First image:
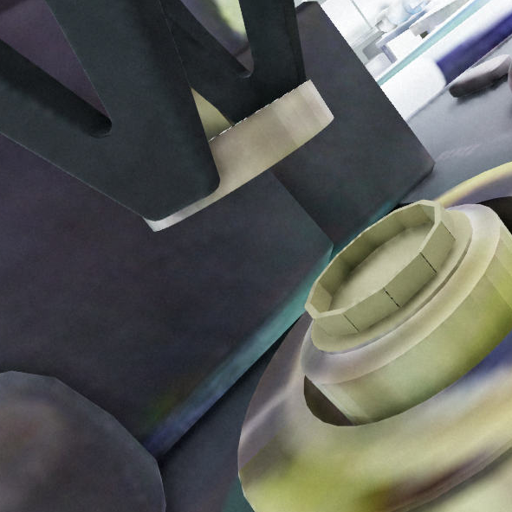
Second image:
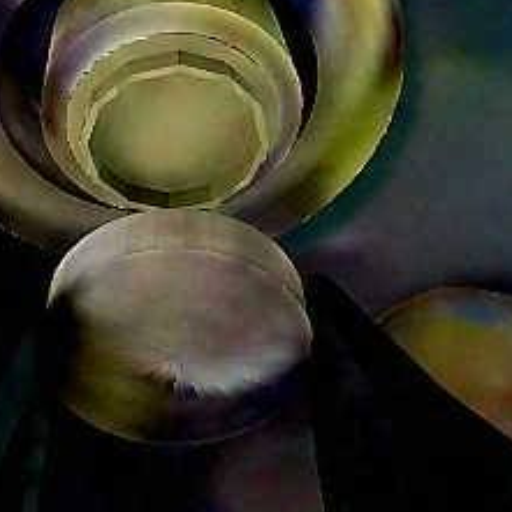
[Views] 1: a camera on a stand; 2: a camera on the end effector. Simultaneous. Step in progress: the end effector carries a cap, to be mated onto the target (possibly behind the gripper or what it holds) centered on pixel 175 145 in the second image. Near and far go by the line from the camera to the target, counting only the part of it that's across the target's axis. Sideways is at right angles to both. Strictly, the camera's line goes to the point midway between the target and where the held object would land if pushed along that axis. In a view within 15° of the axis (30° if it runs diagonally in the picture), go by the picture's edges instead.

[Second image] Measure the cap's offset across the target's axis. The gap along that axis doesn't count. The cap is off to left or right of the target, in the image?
Left
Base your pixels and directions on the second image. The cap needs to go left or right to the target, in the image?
Right
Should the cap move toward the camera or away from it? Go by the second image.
toward
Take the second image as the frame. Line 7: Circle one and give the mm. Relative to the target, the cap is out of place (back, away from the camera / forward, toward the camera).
Back, away from the camera, 10.7 mm
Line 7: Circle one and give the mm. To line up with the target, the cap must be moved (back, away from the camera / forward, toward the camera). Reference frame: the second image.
Forward, toward the camera, 10.7 mm
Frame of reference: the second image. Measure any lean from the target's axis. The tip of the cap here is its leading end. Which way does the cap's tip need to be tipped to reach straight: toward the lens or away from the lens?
Toward the lens, by 5.3°.
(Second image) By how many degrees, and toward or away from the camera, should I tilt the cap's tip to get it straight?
5.3 degrees, toward the camera.
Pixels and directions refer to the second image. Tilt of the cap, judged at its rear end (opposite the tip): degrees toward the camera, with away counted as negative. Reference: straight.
5.3°
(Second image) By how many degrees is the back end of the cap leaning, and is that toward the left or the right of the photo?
2.9°, toward the left.
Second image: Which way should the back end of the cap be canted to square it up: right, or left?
It should be canted right.
